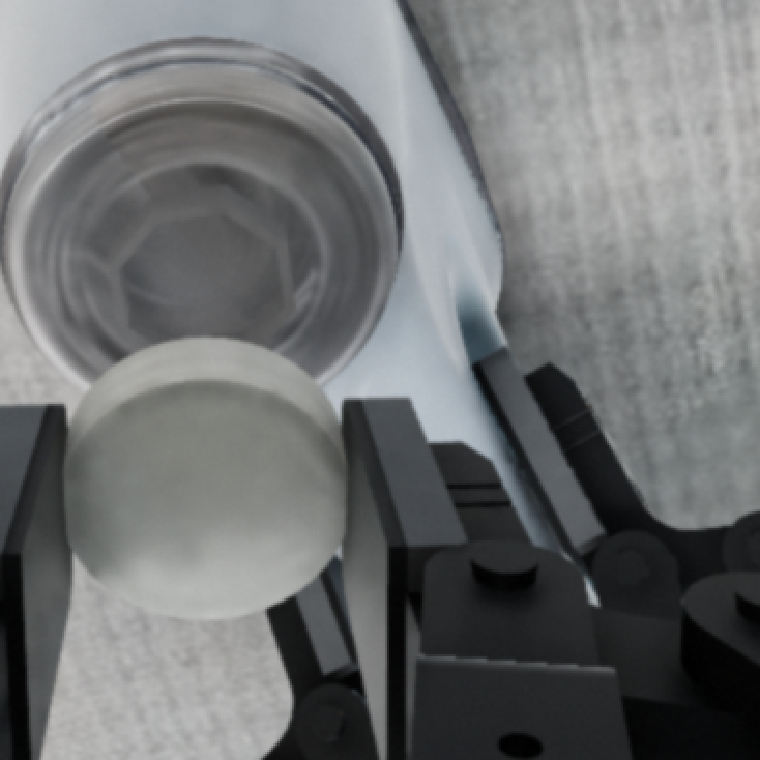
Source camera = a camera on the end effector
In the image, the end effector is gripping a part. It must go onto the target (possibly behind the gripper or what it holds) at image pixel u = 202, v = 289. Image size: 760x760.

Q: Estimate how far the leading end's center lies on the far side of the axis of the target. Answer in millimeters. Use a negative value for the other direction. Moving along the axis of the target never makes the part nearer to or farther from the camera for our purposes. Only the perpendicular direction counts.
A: 1.7

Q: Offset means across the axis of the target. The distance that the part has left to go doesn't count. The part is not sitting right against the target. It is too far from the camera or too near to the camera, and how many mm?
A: Too far from the camera, by 1.7 mm.

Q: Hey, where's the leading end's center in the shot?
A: (204, 459)

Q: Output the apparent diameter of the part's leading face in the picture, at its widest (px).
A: 280

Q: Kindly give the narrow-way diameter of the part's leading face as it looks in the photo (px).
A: 234

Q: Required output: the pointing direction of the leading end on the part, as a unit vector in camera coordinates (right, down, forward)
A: [-0.02, -0.40, 0.92]

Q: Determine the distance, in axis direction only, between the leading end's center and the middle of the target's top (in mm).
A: 34.8

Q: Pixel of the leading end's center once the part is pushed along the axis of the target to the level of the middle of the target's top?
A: (200, 301)

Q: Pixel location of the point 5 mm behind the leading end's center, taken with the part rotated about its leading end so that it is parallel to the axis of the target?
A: (205, 487)

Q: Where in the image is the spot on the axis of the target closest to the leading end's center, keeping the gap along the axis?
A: (207, 446)
